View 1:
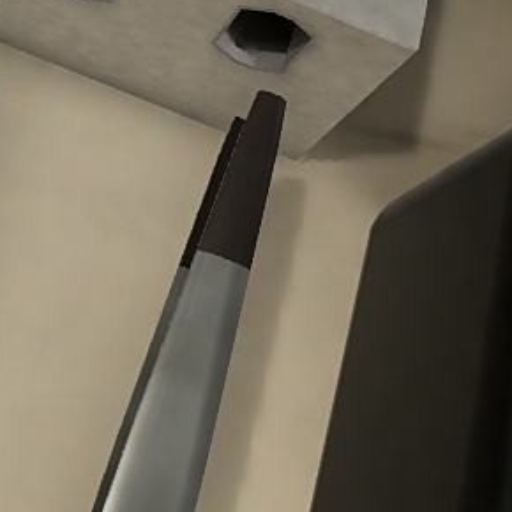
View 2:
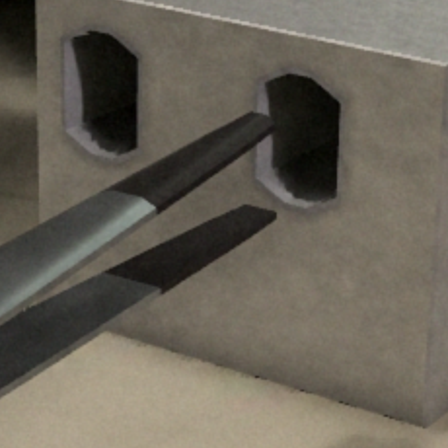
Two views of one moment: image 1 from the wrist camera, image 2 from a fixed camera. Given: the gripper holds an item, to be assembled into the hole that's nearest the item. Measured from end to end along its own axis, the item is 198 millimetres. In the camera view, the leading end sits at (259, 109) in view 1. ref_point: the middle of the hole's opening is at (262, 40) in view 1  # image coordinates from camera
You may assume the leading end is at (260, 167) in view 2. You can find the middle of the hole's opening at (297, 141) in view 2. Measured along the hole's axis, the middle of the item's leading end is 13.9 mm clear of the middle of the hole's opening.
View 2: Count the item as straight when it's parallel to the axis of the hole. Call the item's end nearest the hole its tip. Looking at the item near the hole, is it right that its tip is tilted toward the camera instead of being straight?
Yes
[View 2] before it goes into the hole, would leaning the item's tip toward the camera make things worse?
yes
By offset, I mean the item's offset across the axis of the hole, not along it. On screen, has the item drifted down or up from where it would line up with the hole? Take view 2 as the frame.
Down
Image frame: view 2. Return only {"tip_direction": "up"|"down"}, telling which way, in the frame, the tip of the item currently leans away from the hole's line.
{"tip_direction": "up"}
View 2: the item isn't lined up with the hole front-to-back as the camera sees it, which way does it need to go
back, away from the camera
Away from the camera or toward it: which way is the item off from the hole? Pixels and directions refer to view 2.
toward
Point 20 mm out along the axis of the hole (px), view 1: (236, 134)
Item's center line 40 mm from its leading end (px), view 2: (80, 273)
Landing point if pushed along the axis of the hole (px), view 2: (313, 141)
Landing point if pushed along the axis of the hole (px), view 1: (276, 45)
